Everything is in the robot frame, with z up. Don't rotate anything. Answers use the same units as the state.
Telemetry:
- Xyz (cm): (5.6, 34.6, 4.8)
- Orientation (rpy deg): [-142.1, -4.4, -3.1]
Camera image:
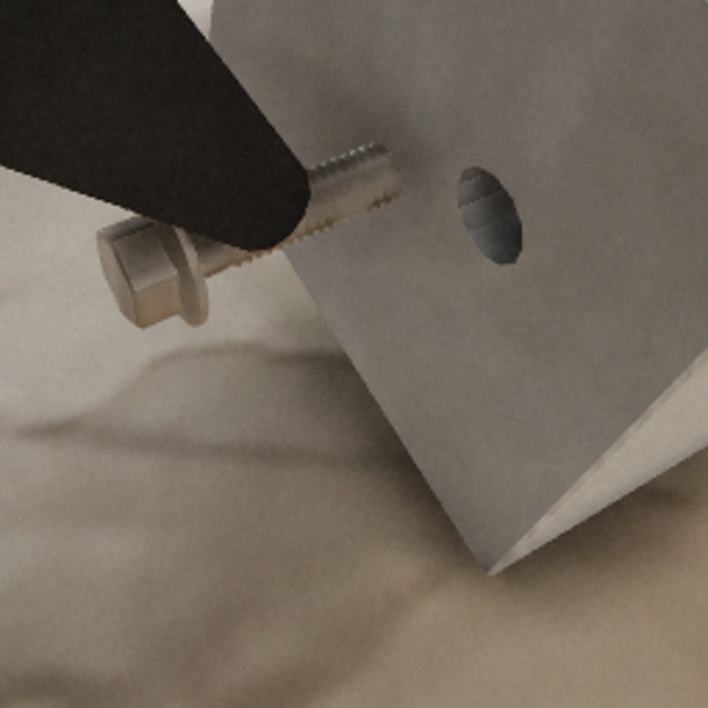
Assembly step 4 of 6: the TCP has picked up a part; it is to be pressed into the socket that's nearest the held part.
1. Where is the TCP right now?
(5.6, 34.6, 4.8)
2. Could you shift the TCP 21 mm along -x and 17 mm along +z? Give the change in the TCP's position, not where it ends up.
(-2.1, 0.0, 1.7)
